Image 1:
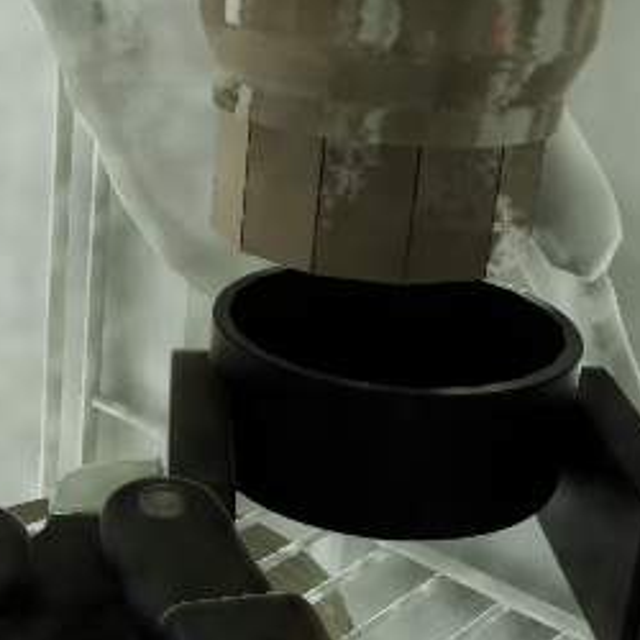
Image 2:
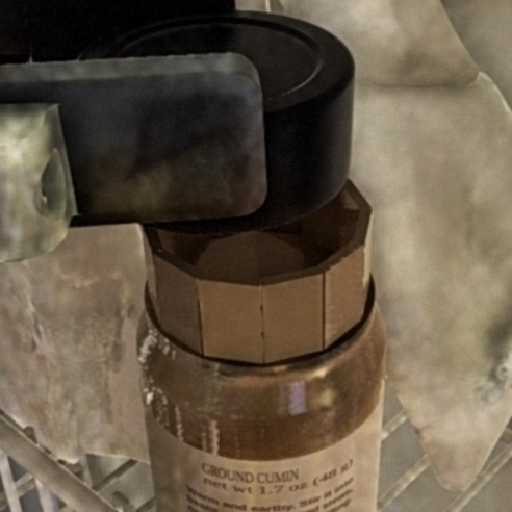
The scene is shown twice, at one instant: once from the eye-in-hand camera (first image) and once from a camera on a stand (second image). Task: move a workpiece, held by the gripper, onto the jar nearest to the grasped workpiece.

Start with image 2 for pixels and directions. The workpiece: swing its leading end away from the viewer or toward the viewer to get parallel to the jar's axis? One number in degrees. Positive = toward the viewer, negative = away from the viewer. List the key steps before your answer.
If it were straight, the workpiece would be seen about 59° from end-on
It's seen about 60° from end-on
Its rear end leans 60 - 59 = 1° away from the viewer, so its leading end points toward the viewer
So: -1
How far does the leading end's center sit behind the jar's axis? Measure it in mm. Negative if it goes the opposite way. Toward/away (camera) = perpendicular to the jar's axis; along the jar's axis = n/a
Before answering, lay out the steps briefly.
Image 2: leading end at (217, 160), jar at (256, 213)
Image 1: leading end at (394, 317), jar at (368, 232)
Let g be the gap along the axis, d the offset away from image 2's camera, and s the offset to the right in image 2
s ≈ -6.2 mm
In image 2 it looks 8.9 mm out along the axis: 0.83 g + 0.56 d + 0.01 s = 8.9
In image 1 it looks 4.4 mm across the axis (right is positive): 0.97 d - 0.23 s = 4.4
Solving: g = 8.7 mm, d = 3.1 mm
So: 3.1
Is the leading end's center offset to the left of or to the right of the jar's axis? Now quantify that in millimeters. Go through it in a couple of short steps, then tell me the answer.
Leading end at (217, 160), jar at (256, 213)
Gap along the axis ≈ 8.8 mm
Pushed straight on, it lands at (219, 204)
Its miss has a component of 36.3 px to the left
Scale that way ≈ 5.86 px/mm
Offset = 36.3 / 5.86 = 6.2 mm
So: Left, 6.2 mm
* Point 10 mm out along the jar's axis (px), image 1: (359, 307)
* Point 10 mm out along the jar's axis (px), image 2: (254, 162)
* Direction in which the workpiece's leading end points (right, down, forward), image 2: [0.03, 0.86, 0.52]
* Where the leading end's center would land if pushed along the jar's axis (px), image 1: (403, 249)
